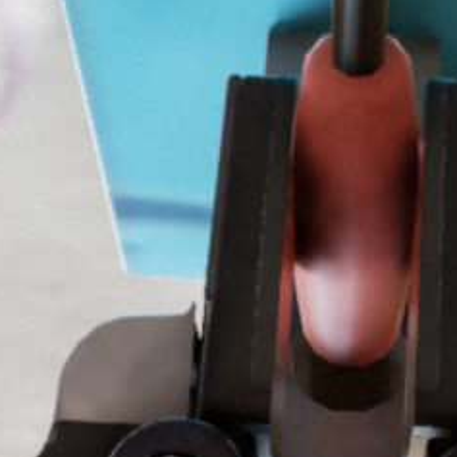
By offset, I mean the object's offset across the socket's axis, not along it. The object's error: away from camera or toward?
Away from the camera.
